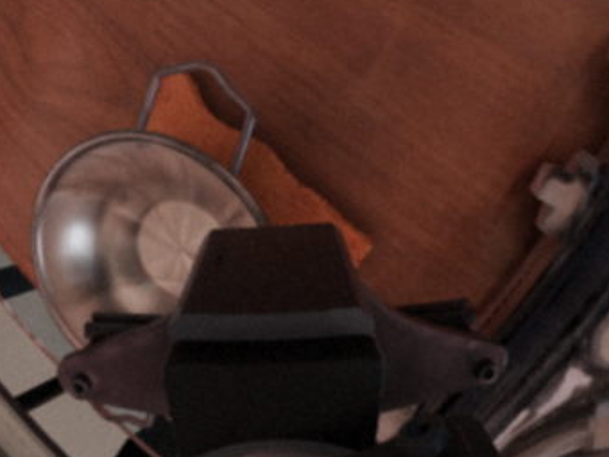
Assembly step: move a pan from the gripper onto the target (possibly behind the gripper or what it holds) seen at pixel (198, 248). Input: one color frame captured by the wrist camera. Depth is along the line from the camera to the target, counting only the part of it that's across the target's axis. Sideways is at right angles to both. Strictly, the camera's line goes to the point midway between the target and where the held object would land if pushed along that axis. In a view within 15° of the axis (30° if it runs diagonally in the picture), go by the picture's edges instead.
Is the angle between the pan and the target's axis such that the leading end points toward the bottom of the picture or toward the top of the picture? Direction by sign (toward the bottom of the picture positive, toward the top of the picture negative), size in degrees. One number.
-7
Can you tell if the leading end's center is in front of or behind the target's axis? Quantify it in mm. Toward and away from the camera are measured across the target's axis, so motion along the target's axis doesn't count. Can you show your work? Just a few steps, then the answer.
Leading end at x=183, y=250, target at x=198, y=248
Gap along the axis ≈ 9.2 mm
Pushed straight on, it lands at x=195, y=244
Its miss has a component of 0.8 px away from the viewer
Scale that way ≈ 2.06 px/mm
Offset = 0.8 / 2.06 = 0.4 mm
=> Behind, 0.4 mm
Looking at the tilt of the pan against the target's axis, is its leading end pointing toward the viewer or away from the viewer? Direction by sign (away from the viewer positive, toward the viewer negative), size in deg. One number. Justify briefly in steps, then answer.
Leading end at x=183, y=250
30 mm back along its center line: x=144, y=277
If it were straight, that would be at x=134, y=269
The difference has a component of 5.5 px toward the viewer
At about 2.19 px/mm, that's 5.5 / 2.19 = 2.5 mm
Its tail end leans asin(2.5 / 30) = 5° that way, so its leading end points away from the viewer
=> +5
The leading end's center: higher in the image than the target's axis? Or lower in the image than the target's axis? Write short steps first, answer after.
Leading end at x=183, y=250, target at x=198, y=248
Gap along the axis ≈ 9.2 mm
Pushed straight on, it lands at x=195, y=244
Its miss has a component of 3.9 px toward the top of the picture
Scale that way ≈ 2.53 px/mm
Offset = 3.9 / 2.53 = 1.5 mm
=> Higher
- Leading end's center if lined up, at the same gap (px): x=185, y=253
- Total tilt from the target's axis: 8 deg
